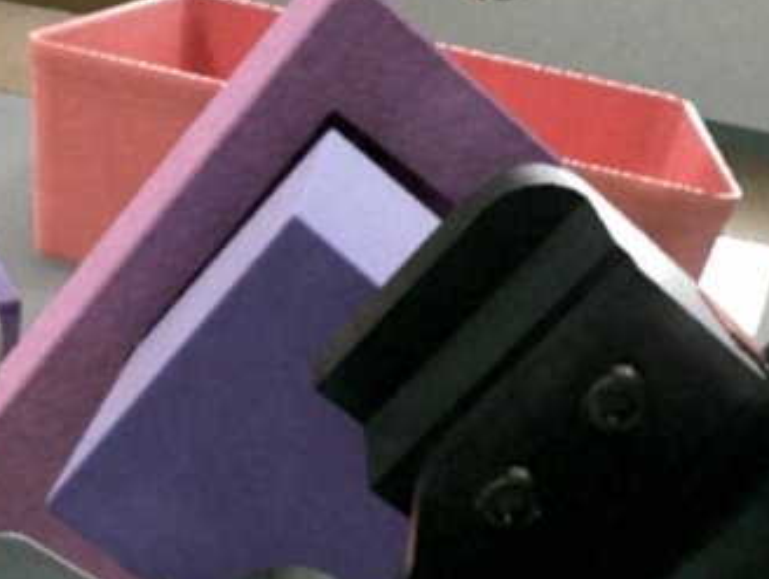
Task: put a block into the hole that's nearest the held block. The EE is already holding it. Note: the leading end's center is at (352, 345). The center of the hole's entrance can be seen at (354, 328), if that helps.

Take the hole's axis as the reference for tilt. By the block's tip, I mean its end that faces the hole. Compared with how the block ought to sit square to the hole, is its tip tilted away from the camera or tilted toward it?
Away from the camera

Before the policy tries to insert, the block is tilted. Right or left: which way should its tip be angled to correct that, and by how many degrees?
Left, 12 degrees

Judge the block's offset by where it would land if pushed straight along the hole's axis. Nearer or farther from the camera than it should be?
nearer
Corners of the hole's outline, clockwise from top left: (336, 100), (572, 298), (367, 518), (122, 360)
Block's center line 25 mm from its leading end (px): (340, 397)
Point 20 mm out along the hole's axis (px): (372, 371)
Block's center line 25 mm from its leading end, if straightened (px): (377, 406)
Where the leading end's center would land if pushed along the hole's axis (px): (342, 321)
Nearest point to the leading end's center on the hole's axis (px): (364, 352)
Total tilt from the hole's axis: 15 degrees
